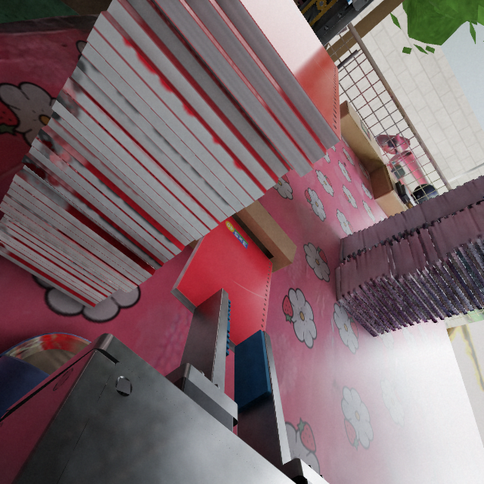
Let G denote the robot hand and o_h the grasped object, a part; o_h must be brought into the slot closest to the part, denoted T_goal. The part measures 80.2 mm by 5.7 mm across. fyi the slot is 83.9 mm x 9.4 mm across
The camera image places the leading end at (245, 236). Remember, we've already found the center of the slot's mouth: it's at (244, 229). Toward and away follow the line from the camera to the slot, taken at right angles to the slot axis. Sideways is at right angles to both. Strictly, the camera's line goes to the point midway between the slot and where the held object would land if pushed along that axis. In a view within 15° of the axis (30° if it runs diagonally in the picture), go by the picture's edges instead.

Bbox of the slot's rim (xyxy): [212, 194, 274, 260]
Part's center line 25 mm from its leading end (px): (242, 249)
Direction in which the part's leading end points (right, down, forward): [0.15, -0.48, 0.86]
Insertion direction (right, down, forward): [0.29, -0.56, 0.78]
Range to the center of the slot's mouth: 30.2 cm
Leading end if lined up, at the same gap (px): (243, 230)
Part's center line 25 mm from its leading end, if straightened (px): (238, 251)
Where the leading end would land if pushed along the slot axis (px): (246, 234)
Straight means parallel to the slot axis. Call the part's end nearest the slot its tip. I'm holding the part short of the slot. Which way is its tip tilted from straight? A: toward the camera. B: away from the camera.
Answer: B
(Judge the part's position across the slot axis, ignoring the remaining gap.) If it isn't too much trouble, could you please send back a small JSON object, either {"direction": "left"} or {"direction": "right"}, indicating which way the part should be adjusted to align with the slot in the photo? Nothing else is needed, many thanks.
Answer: {"direction": "left"}
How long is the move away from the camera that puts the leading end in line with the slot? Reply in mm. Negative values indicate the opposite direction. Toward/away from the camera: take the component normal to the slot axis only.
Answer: -5
